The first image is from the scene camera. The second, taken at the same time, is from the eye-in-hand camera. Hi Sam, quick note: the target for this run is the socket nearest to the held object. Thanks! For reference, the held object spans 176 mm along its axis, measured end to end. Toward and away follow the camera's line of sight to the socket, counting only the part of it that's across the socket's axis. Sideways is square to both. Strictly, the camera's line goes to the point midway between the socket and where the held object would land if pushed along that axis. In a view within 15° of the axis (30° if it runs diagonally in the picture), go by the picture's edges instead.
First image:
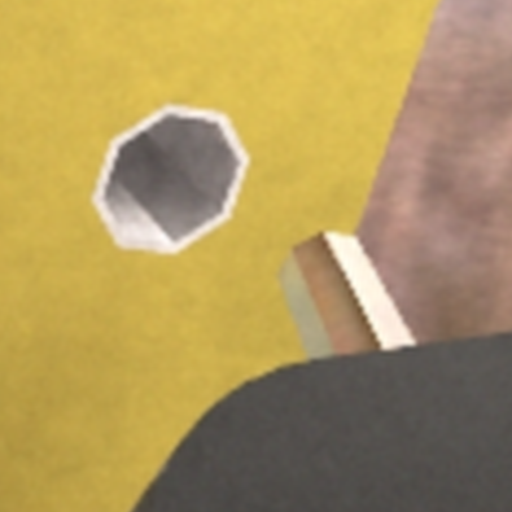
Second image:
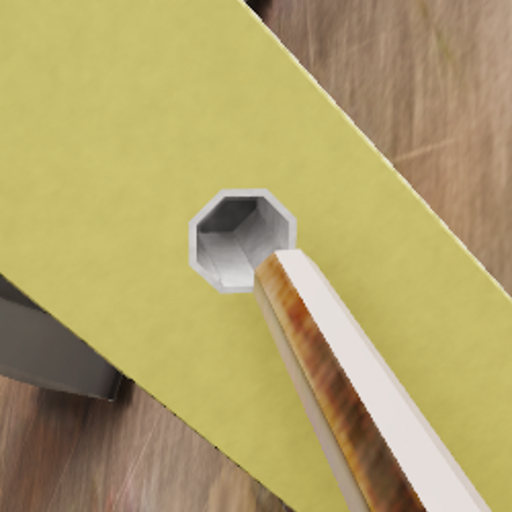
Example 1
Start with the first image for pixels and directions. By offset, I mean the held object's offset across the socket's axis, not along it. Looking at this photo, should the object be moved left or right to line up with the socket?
It should be moved left.
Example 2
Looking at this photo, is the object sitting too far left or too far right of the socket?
It's sitting too far right.
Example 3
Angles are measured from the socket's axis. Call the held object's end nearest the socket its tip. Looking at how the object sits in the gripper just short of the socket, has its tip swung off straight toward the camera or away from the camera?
Its tip has swung 4° toward the camera.
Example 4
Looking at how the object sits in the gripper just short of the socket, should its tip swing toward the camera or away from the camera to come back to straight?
Its tip should swing 4° away from the camera.
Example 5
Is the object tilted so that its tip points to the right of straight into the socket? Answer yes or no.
yes
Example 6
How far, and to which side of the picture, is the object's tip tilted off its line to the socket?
13° to the right
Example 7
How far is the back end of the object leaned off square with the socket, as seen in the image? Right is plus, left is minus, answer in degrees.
-13°
